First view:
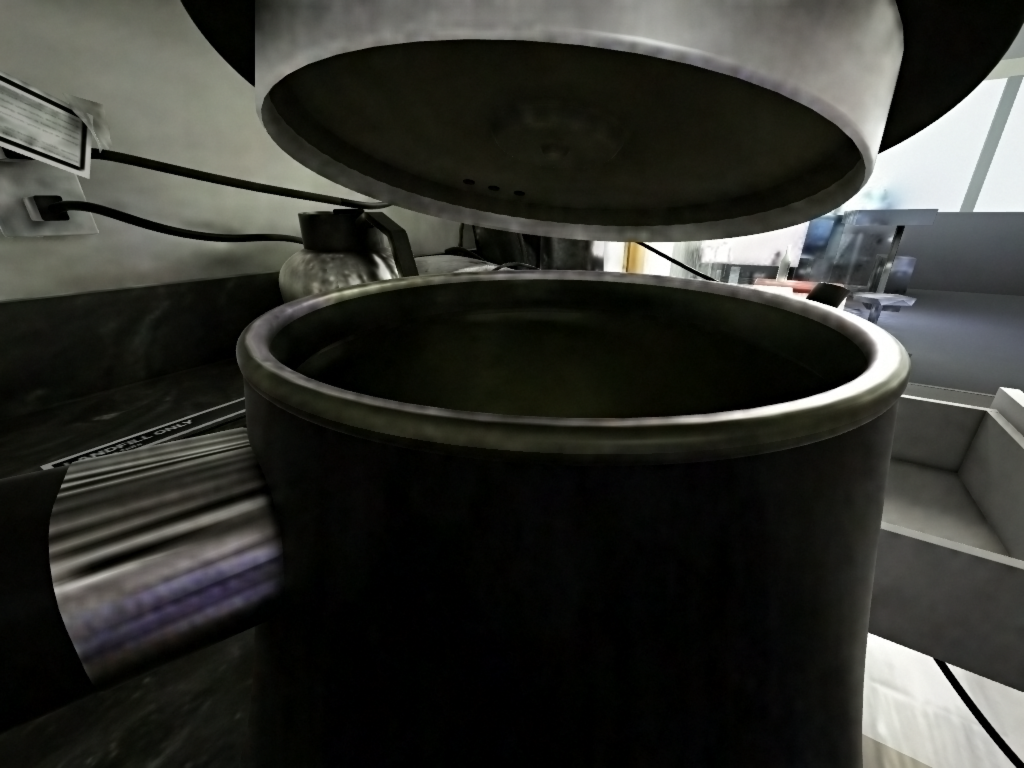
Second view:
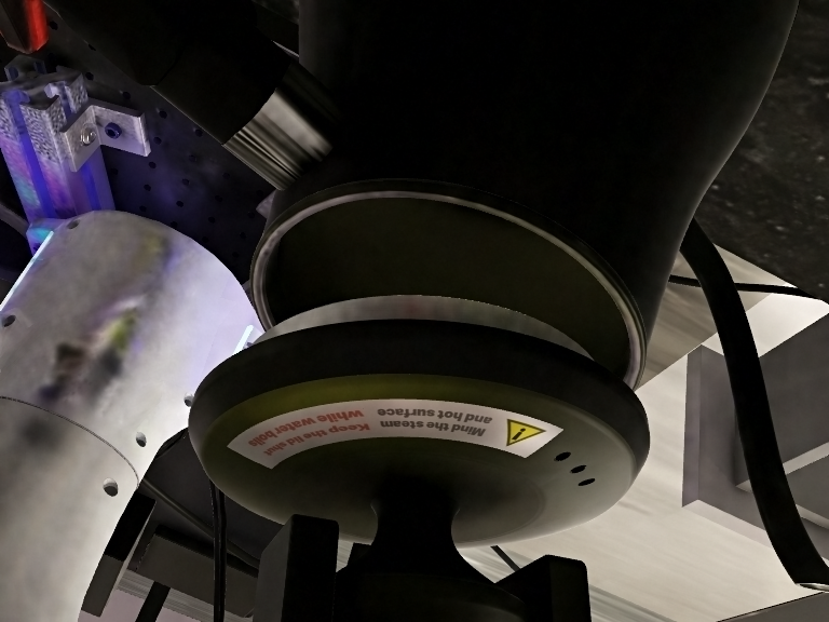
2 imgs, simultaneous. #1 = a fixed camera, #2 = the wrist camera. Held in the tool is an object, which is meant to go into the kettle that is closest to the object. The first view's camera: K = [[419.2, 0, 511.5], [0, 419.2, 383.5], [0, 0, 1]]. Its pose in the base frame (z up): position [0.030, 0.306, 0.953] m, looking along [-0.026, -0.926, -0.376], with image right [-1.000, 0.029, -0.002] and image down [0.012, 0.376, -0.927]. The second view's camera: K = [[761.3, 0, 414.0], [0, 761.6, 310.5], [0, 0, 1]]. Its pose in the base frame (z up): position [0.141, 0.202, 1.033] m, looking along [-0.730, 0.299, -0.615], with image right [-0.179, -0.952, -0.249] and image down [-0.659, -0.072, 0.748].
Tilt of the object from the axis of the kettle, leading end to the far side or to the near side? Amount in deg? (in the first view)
12° to the near side

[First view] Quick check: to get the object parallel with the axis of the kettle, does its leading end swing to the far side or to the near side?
far side
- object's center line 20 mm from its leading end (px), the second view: (415, 499)
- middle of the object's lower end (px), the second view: (419, 398)
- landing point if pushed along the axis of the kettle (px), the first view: (546, 302)
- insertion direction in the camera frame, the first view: [0.00, 0.93, 0.38]
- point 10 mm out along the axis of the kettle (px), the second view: (426, 381)
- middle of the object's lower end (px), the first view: (549, 195)
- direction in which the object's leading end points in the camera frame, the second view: [0.04, -0.83, 0.56]
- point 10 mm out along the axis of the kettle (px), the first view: (554, 232)
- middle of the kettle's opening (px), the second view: (437, 341)
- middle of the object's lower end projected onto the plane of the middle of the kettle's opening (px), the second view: (437, 339)

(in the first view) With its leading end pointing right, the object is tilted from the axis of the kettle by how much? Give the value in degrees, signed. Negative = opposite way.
-6
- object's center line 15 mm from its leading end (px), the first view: (564, 74)
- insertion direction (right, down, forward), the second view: [0.25, -0.75, 0.61]
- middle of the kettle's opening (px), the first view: (551, 302)

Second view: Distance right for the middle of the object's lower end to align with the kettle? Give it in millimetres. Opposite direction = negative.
0.2
